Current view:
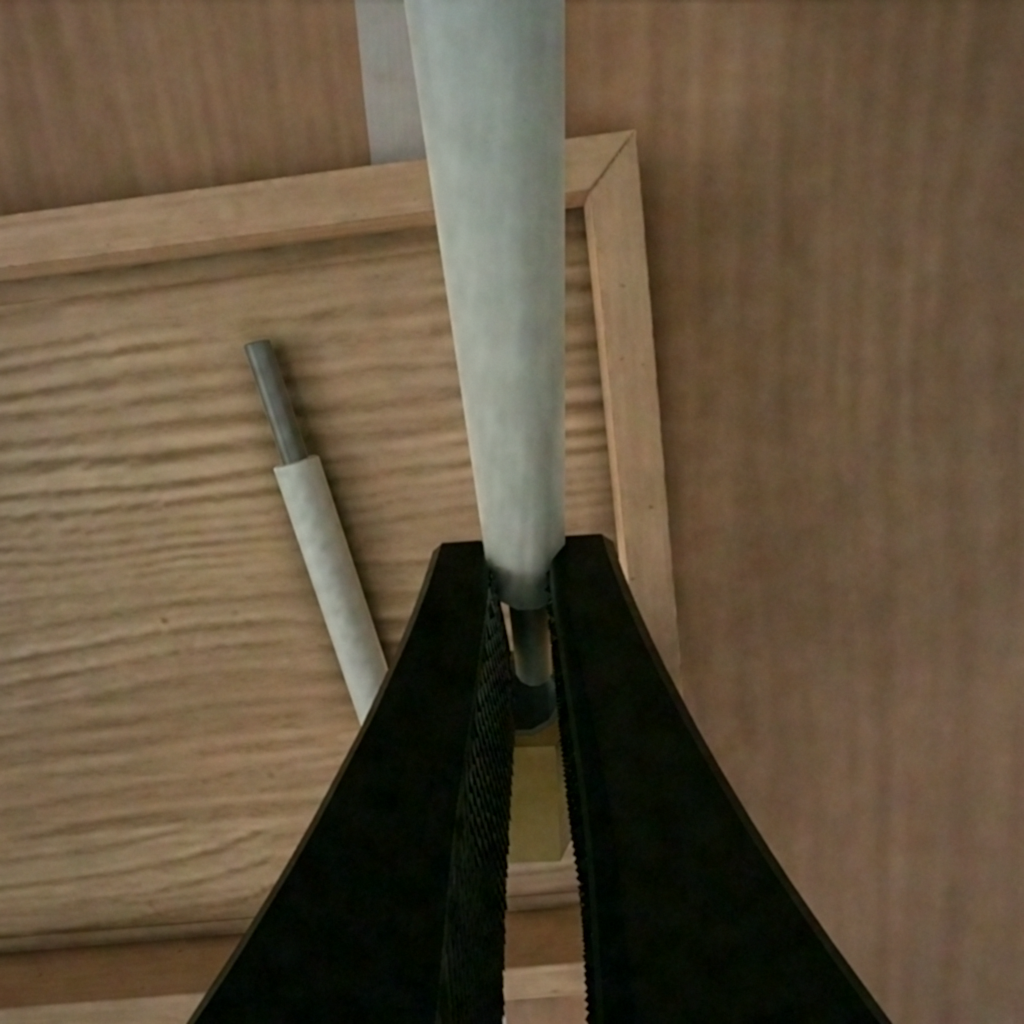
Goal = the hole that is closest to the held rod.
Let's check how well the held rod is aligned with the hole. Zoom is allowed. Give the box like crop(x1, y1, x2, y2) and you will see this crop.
crop(370, 490, 710, 830)
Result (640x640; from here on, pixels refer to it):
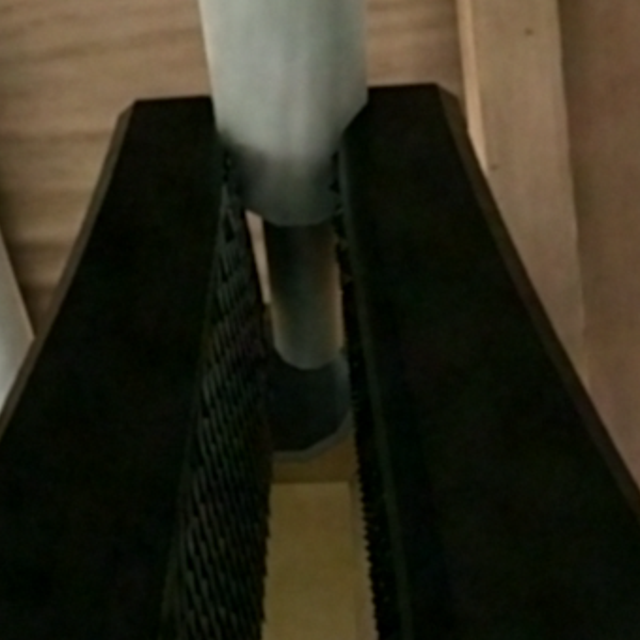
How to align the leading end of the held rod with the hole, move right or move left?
left
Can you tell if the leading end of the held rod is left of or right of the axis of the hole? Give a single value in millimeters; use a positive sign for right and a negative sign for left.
2
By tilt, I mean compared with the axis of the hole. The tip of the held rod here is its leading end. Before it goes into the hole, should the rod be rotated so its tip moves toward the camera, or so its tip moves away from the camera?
It should be rotated so its tip moves toward the camera.
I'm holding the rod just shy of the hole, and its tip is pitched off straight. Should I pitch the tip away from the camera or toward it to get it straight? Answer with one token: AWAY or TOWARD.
TOWARD
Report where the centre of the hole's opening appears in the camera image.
(284, 388)
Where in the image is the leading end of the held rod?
(308, 339)
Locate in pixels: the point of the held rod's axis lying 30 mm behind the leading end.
(290, 84)
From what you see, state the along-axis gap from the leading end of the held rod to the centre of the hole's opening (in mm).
6 mm
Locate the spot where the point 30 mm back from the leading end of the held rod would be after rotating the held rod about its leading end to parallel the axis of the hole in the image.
(286, 39)
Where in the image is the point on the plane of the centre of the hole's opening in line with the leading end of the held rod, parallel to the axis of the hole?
(312, 384)
